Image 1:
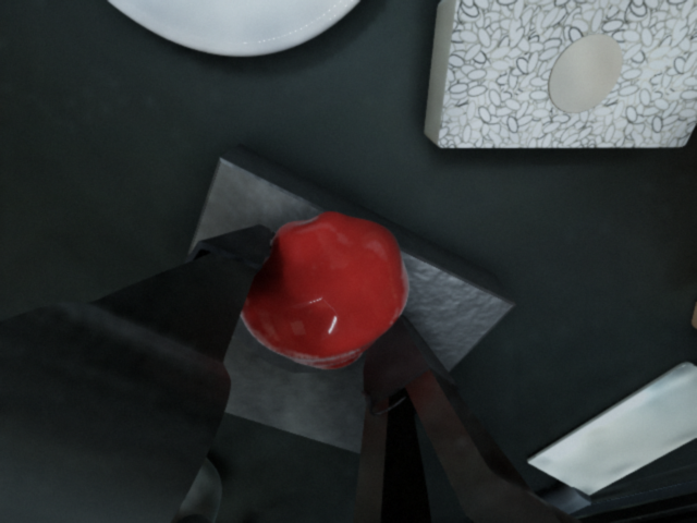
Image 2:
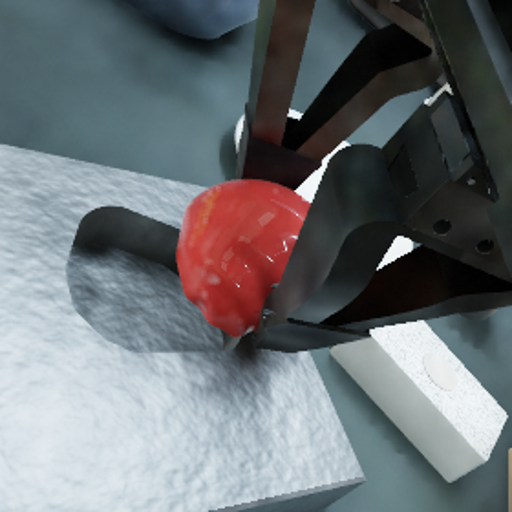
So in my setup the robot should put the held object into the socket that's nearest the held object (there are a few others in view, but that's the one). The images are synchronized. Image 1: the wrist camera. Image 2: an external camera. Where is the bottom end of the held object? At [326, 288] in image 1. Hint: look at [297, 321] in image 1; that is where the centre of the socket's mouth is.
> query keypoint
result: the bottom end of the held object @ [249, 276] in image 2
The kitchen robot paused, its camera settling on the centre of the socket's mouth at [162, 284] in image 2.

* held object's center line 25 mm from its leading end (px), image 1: [331, 342]
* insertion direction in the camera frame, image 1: [0.00, -0.51, 0.86]
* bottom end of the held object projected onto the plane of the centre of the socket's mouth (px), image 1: [328, 274]
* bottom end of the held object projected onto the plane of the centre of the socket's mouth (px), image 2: [235, 292]
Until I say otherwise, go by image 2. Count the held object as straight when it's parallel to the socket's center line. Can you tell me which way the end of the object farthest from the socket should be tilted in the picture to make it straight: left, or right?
Left
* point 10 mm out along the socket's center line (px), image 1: [293, 340]
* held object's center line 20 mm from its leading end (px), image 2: [290, 239]
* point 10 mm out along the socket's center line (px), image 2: [177, 263]
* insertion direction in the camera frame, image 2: [-0.63, 0.52, 0.58]
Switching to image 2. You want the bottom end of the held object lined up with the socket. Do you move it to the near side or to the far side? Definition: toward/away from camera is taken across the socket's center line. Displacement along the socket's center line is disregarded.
near side
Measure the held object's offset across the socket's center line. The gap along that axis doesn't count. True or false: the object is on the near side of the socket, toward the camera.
False
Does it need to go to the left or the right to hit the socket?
left
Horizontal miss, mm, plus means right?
18 mm
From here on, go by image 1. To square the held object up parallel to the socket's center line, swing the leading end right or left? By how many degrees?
right, 6°
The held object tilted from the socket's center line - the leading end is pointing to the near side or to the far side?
far side
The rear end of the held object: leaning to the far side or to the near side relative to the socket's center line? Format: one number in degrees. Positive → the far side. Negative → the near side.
-2
